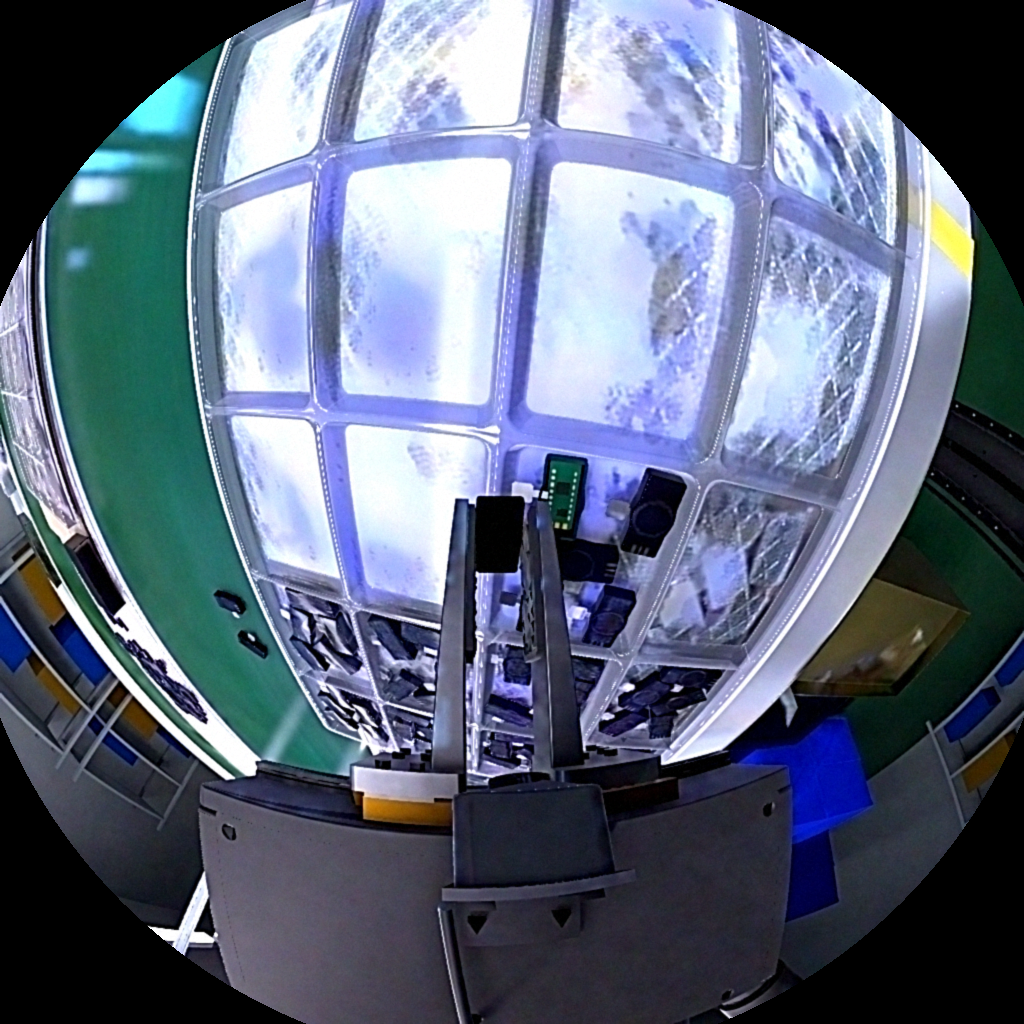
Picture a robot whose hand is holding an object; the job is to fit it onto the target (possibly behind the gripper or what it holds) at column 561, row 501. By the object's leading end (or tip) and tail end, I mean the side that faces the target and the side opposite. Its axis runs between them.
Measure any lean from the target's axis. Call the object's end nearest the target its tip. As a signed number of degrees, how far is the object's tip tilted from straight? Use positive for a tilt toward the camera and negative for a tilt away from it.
+6.3°

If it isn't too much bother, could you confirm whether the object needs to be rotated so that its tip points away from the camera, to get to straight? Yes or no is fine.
Yes

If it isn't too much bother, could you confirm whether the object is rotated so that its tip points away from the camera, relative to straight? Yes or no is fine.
No

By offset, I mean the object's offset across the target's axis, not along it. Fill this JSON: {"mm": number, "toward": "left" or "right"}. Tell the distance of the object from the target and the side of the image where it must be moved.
{"mm": 19, "toward": "right"}

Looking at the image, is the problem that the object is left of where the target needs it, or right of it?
It's left of it.

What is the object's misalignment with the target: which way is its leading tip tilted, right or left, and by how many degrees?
Left, 14.0 degrees

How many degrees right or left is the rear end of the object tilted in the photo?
14.0° right.

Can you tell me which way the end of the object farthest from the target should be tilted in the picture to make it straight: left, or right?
Left

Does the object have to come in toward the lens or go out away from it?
in

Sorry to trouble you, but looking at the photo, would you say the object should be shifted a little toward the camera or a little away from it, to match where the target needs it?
toward
